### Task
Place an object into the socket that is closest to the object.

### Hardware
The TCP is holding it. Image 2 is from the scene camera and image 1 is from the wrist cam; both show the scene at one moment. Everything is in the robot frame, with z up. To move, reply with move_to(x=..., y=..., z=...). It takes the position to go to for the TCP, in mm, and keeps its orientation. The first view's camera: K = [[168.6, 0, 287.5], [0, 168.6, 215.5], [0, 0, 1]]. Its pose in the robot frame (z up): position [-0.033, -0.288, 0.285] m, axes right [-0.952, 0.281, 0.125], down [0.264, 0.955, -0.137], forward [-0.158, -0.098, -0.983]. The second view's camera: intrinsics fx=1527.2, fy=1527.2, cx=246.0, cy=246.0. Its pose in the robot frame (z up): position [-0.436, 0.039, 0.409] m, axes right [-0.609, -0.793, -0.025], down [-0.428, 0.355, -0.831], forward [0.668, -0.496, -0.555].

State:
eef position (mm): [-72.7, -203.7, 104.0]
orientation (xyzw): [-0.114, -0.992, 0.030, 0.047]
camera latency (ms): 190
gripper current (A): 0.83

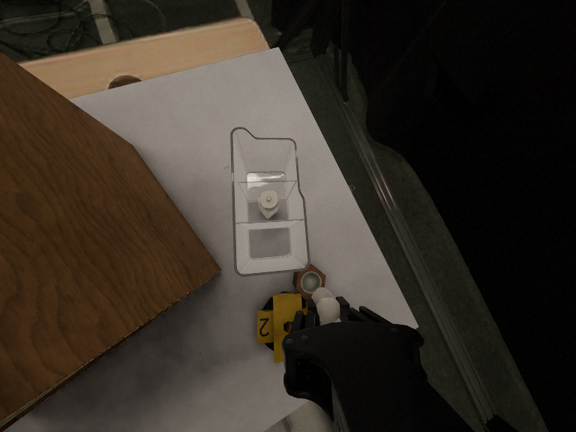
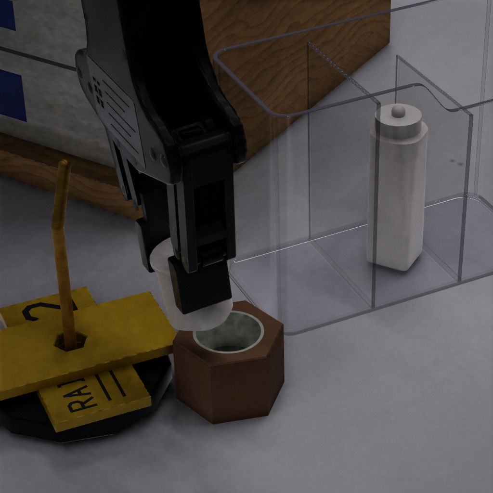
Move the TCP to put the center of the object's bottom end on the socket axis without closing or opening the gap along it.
move_to(x=-69.1, y=-217.9, z=104.0)
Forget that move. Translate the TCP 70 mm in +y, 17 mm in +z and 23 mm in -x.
move_to(x=-95.7, y=-133.7, z=121.0)
